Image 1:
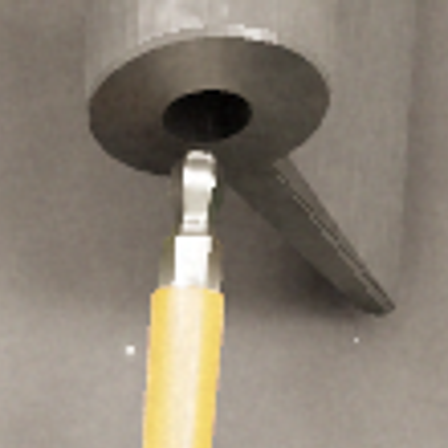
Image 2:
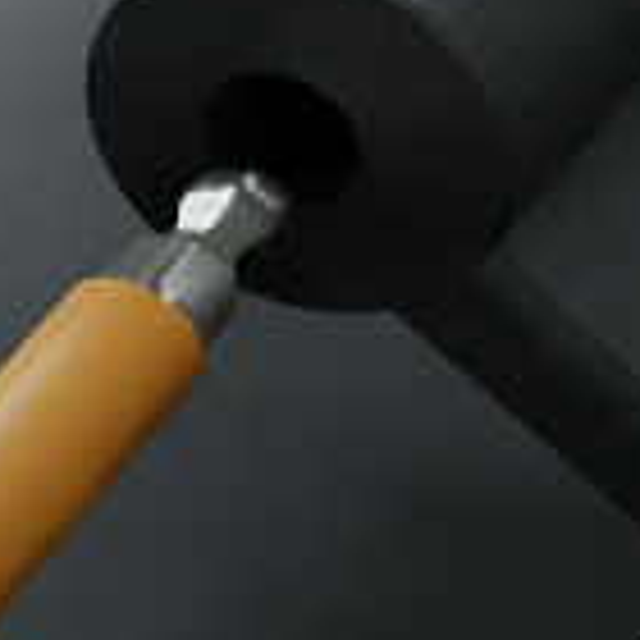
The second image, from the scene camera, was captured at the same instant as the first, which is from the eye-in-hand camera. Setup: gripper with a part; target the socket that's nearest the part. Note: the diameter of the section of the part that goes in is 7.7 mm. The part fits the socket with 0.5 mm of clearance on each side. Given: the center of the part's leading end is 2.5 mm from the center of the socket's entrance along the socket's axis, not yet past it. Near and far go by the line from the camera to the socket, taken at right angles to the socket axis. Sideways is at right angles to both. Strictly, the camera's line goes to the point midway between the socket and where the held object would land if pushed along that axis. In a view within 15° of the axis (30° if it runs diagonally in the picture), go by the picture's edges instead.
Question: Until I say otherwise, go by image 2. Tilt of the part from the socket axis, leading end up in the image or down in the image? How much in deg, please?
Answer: 3° up
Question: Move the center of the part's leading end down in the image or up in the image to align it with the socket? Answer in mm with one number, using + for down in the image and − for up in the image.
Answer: -1.3
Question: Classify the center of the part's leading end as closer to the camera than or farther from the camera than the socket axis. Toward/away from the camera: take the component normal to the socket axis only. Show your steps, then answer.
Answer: Image 2: leading end at x=258, y=194, socket at x=277, y=139
Image 1: leading end at x=199, y=158, socket at x=206, y=117
Let g be the gap along the axis, d the offset away from image 2's camera, and s the offset downward in image 2
s ≈ 1.3 mm
In image 2 it looks 2.9 mm out along the axis: 0.67 g + 0.74 d - 0.01 s = 2.9
In image 1 it looks -0.7 mm across the axis (right is positive): -0.86 d + 0.51 s = -0.7
Solving: g = 2.6 mm, d = 1.6 mm
Answer: farther
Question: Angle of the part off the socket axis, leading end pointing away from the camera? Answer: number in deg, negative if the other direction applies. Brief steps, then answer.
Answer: If it were straight, the part would be seen about 43° from end-on
It's seen about 51° from end-on
Its rear end leans 51 - 43 = 8° farther from the camera, so its leading end points closer to the camera
Answer: -8
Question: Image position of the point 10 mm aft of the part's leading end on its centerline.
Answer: x=158, y=308
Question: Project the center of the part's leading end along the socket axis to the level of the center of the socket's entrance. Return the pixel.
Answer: x=281, y=171
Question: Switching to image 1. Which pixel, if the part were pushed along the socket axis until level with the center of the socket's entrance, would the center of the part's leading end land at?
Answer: x=199, y=129
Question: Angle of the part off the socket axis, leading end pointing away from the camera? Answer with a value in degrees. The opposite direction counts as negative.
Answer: -7
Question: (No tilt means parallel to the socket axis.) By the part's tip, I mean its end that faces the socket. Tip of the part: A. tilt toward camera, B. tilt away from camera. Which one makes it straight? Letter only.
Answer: B
